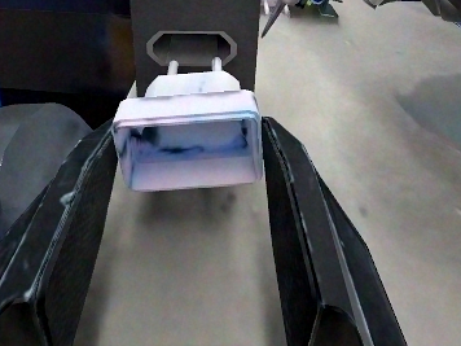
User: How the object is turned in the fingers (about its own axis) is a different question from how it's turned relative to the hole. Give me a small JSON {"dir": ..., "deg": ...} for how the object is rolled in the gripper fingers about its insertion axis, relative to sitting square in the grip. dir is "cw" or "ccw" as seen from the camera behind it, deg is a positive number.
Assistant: {"dir": "ccw", "deg": 8}
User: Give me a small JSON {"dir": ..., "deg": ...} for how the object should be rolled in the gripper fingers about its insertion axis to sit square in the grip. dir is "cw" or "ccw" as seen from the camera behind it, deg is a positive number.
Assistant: {"dir": "cw", "deg": 8}
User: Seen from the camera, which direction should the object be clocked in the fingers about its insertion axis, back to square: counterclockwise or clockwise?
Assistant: clockwise
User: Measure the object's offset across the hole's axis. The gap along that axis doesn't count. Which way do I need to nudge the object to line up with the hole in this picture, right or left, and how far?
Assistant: Left, 2.0 mm
